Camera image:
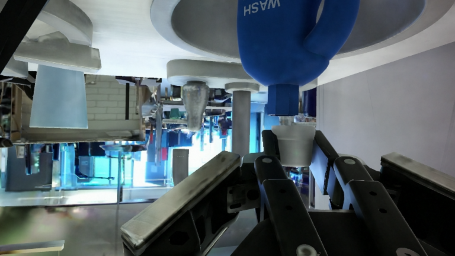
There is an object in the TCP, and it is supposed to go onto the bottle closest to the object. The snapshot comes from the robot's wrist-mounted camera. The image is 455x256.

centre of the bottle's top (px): (282, 115)
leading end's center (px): (293, 126)
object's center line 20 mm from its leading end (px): (292, 159)
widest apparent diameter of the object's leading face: 44 px
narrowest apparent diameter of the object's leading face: 1 px
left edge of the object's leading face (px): (271, 125)
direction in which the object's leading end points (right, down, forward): [0.03, -1.00, 0.01]
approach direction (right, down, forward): [0.02, -1.00, 0.02]
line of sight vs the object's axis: 88°
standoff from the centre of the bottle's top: 6.8 mm
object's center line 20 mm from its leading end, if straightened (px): (292, 159)
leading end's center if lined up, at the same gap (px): (282, 126)
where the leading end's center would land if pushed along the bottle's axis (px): (293, 114)
